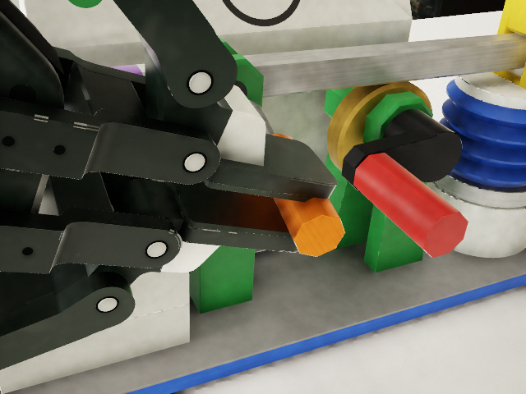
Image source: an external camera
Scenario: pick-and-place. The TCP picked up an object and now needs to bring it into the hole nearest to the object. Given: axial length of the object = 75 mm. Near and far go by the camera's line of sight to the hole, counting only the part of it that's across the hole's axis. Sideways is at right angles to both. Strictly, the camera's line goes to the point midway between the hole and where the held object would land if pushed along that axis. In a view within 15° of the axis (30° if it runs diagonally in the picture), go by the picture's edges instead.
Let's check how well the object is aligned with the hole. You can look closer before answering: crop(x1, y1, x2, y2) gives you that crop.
crop(200, 60, 300, 160)
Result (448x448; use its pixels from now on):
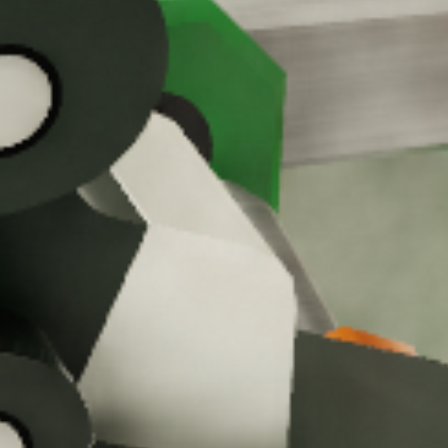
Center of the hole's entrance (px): (149, 157)
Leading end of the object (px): (221, 195)
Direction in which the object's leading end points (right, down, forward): [-0.26, -0.57, 0.78]
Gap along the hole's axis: 1.1 mm
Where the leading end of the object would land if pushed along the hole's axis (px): (215, 190)
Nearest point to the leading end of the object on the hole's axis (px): (154, 162)
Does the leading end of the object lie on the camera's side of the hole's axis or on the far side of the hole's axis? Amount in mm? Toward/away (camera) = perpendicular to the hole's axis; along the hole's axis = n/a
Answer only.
Far side, 6.4 mm
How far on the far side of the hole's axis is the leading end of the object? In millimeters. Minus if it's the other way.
6.4
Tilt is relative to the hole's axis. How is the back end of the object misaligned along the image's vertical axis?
Tilted down
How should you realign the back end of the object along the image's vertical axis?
Tilt it up
